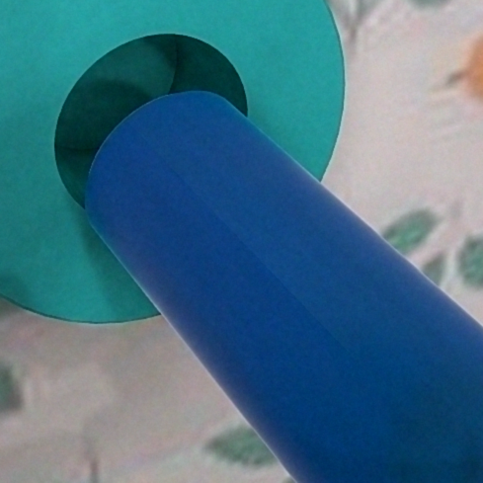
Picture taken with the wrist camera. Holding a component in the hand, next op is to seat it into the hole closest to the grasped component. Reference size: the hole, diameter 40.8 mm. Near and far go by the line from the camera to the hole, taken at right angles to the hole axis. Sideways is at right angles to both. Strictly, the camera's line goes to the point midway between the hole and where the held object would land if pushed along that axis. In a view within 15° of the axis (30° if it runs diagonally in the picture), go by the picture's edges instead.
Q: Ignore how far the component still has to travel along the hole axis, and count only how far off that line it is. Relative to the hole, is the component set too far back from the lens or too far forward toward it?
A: Too far back from the lens, 1 mm.
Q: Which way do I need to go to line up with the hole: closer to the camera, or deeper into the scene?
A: Closer to the camera.
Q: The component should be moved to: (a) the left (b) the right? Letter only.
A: b
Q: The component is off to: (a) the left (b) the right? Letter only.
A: a
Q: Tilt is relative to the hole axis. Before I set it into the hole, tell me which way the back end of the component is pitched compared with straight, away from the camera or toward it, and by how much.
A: Away from the camera by 16.6°
